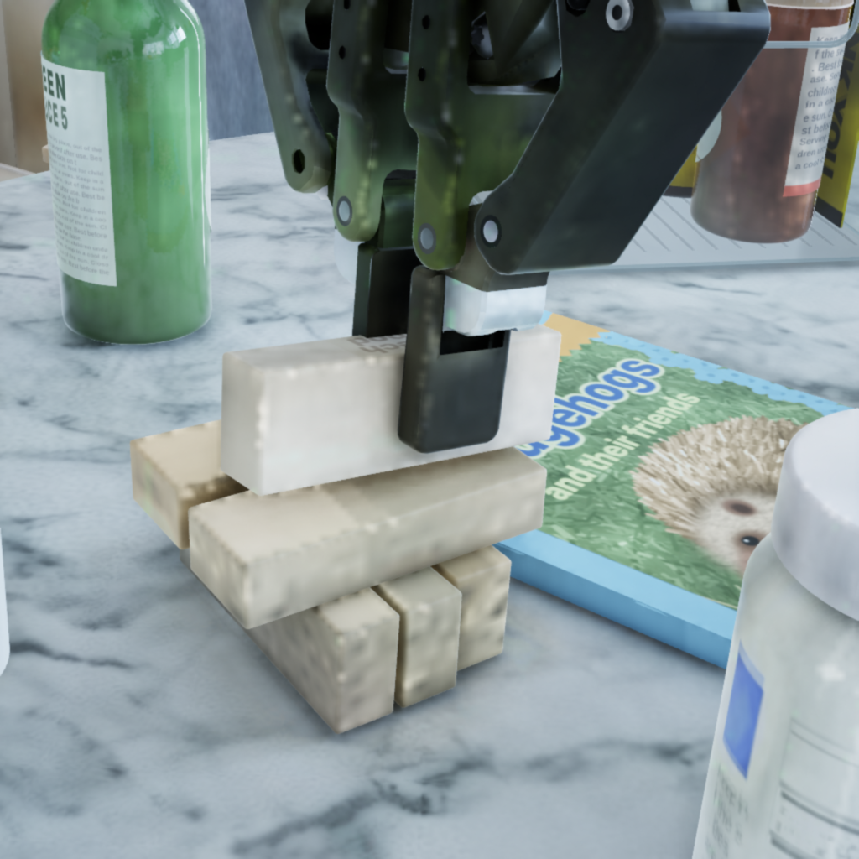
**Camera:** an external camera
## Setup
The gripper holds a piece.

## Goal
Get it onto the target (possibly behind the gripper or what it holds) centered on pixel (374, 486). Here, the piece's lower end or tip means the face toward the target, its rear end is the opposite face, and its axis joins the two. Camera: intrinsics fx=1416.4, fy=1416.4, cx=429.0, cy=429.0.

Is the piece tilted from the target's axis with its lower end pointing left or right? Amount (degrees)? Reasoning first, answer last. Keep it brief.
Lower end at (393, 454)
20 mm back along its center line: (400, 364)
If it were straight, that would be at (397, 368)
The difference has a component of 3.1 px right
At about 4.89 px/mm, that's 3.1 / 4.89 = 0.6 mm
Its rear end leans asin(0.6 / 20) = 2° that way, so its lower end points left
So: 2 degrees left
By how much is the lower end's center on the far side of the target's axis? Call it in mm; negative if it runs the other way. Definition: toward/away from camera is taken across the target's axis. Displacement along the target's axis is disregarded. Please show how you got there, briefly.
Lower end at (393, 454), target at (374, 486)
Gap along the axis ≈ 6.7 mm
Pushed straight on, it lands at (392, 482)
Its miss has a component of 5.3 px to the far side
Scale that way ≈ 2.37 px/mm
Offset = 5.3 / 2.37 = 2.2 mm
So: 2.2
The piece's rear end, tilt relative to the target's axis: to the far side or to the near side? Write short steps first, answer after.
Lower end at (393, 454)
20 mm back along its center line: (400, 364)
If it were straight, that would be at (397, 368)
The difference has a component of 5.6 px to the far side
At about 2.09 px/mm, that's 5.6 / 2.09 = 2.7 mm
Its rear end leans asin(2.7 / 20) = 8° that way, so its lower end points to the near side
So: far side
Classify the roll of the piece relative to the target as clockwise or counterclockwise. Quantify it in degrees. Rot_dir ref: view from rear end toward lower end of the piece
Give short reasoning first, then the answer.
Across its lower end, its midline runs from (238, 484) to (528, 429)
Matched to the target, that would run from (237, 483) to (529, 429)
So it's rolled about 1° counterclockwise
So: 1 degree counterclockwise
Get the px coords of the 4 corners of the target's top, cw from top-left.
(183, 506), (480, 420), (551, 468), (244, 567)
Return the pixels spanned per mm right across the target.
4.7
